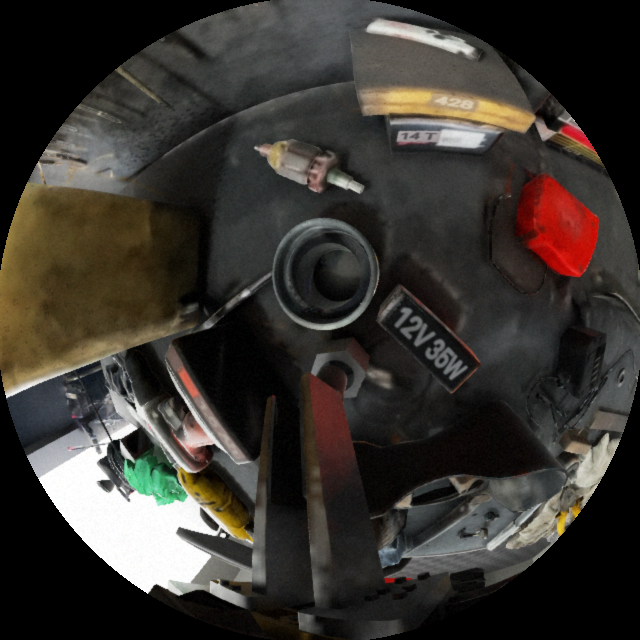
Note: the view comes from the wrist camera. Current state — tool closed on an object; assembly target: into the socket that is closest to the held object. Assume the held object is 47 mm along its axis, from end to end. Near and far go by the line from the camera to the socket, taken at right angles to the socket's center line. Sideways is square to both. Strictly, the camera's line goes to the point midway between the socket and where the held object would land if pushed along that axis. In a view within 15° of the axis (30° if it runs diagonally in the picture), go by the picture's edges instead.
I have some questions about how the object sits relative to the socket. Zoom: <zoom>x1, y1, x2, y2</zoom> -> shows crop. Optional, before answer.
<zoom>290, 330, 390, 430</zoom>
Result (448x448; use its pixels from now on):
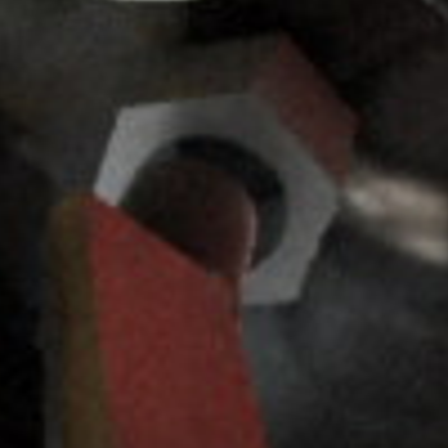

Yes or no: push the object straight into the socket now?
No. Swing the object's rear end 4° to the left and 4° nearer to the camera, pivoting on its leading end. Move the object 1.9 mm to the right and 2.2 mm further from the camera. Then slide it straight in.

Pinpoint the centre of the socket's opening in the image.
(208, 207)

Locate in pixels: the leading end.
(187, 218)

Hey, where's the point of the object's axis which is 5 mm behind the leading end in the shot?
(180, 237)

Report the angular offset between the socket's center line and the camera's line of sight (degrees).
28

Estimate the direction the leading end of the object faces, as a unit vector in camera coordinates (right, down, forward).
[0.24, -0.27, 0.93]

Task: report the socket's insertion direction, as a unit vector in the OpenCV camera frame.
[0.28, -0.18, 0.94]

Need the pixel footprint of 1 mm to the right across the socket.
6.6

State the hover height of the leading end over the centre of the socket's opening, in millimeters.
10.1

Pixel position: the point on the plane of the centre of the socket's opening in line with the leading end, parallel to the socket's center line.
(203, 190)

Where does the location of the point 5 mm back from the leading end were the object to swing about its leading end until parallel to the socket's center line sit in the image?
(179, 234)
